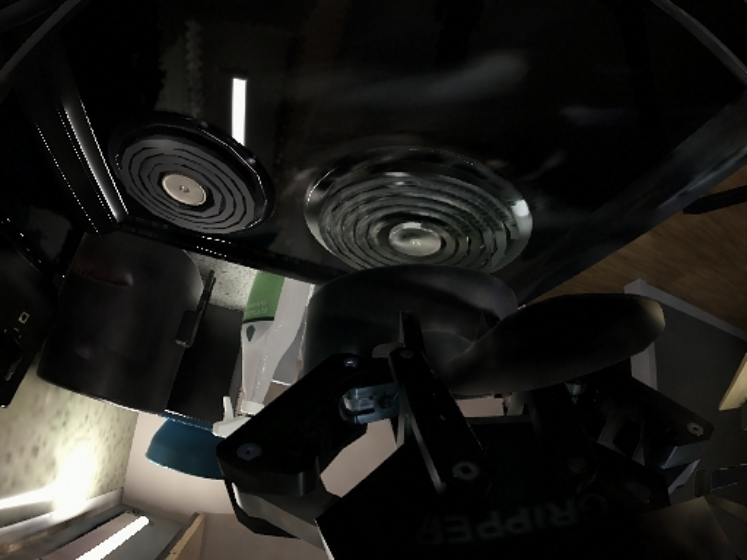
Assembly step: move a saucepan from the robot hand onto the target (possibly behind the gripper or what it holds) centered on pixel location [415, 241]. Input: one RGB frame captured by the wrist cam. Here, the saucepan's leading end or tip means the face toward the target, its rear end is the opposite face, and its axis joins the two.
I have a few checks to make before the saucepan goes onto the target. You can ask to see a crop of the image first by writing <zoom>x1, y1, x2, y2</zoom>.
<zoom>270, 50, 630, 410</zoom>
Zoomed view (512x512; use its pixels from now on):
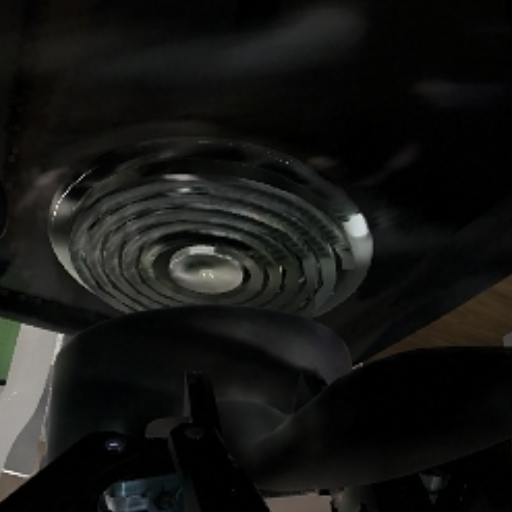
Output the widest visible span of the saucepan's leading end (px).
268
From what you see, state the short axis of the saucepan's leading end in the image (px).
89
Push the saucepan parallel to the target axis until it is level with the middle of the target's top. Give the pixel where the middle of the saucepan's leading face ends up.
(210, 286)
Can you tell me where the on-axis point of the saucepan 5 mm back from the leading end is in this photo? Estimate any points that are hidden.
(202, 364)
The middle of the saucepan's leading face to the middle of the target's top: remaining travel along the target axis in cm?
5.22 cm
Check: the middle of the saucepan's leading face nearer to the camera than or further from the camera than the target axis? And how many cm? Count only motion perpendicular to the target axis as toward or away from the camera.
Unclear from this view: somewhere between 0.70 cm further and 1.90 cm further. A closer look or another angle would help.
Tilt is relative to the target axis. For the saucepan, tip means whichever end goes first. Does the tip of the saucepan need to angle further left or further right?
Further right
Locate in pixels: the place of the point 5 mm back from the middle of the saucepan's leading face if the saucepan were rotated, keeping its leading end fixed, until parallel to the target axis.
(201, 363)
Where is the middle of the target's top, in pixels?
(207, 273)
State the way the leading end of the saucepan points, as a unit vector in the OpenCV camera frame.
[0.01, -0.93, 0.37]
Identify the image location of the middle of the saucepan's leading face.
(202, 356)
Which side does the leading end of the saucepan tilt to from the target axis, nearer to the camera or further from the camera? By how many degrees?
4 degrees nearer
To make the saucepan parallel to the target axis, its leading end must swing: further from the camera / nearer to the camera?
Further
